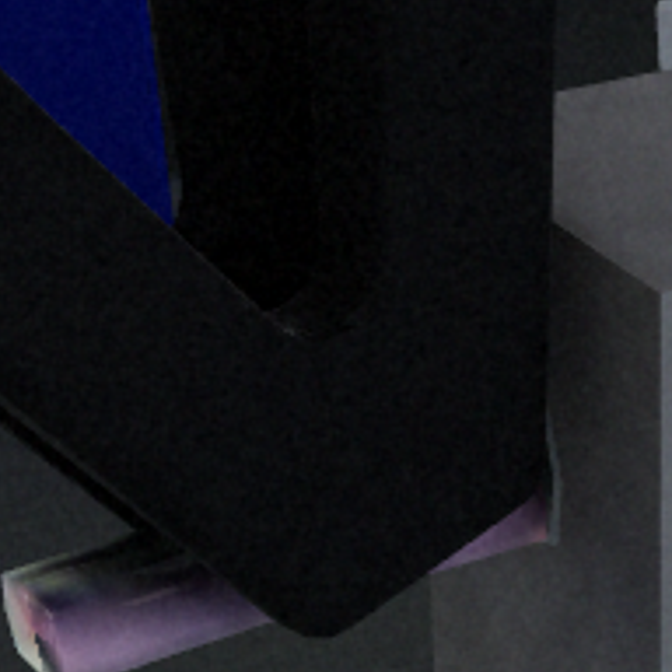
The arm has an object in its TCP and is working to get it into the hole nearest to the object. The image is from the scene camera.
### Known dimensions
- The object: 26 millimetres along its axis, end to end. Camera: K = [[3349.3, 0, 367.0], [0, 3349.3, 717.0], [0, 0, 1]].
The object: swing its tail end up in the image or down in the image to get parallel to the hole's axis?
up
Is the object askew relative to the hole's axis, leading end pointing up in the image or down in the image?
up
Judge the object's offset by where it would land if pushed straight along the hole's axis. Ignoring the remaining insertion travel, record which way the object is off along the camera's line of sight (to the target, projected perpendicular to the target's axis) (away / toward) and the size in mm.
Toward, 2.9 mm
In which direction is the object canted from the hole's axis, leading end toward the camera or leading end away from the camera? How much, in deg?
1° toward
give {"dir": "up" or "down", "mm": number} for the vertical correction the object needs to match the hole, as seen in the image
{"dir": "up", "mm": 1.6}
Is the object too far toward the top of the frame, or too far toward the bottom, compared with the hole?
Too far toward the bottom
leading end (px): (517, 481)
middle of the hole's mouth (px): (504, 452)
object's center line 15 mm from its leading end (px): (243, 566)
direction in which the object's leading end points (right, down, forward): [0.90, -0.30, 0.33]
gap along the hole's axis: 0.9 mm
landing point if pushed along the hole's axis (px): (534, 477)
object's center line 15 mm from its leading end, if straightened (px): (240, 549)
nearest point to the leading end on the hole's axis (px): (488, 456)
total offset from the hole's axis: 3.3 mm
